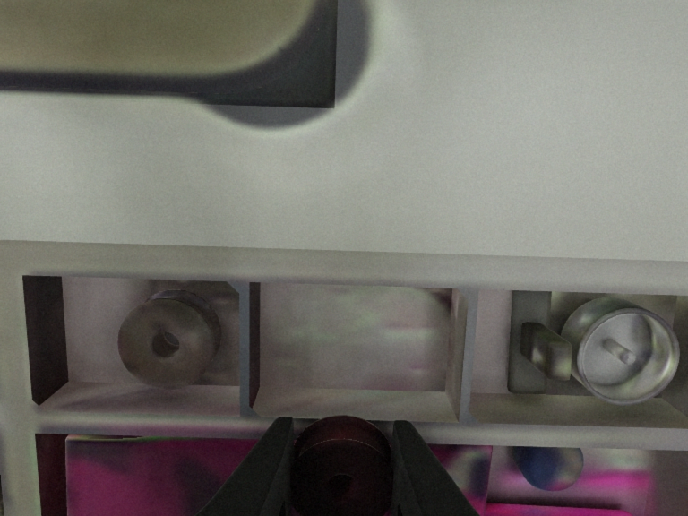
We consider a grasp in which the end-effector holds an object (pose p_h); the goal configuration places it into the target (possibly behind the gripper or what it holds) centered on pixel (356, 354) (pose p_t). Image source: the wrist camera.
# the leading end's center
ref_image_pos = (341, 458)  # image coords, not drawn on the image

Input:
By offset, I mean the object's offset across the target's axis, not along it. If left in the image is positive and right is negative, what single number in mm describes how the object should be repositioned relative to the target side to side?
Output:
-4 mm
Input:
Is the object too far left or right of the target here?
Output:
left
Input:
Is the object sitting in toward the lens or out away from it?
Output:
out
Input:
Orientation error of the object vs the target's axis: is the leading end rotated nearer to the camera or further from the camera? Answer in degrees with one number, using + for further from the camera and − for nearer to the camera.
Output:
-6.0
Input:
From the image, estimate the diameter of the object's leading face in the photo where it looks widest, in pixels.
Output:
101 px
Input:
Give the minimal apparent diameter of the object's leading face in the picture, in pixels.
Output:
85 px
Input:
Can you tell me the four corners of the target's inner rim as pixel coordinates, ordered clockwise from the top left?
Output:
(248, 281), (469, 288), (459, 422), (248, 417)
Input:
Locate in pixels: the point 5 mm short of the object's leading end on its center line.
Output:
(341, 475)
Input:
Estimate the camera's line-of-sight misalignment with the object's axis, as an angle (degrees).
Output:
37.2°
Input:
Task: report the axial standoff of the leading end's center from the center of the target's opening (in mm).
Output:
4 mm
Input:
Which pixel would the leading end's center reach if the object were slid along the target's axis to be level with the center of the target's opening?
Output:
(341, 447)
